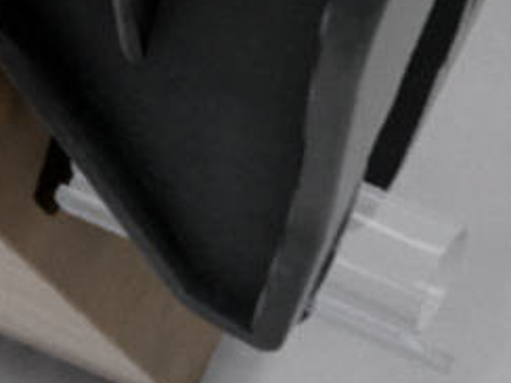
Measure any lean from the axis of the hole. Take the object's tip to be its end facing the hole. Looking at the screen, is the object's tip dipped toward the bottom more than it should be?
No

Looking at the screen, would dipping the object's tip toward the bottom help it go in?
Yes

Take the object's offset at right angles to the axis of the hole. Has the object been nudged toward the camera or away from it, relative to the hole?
Away from it

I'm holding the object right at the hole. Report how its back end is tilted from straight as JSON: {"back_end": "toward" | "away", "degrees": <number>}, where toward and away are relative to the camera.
{"back_end": "away", "degrees": 3}
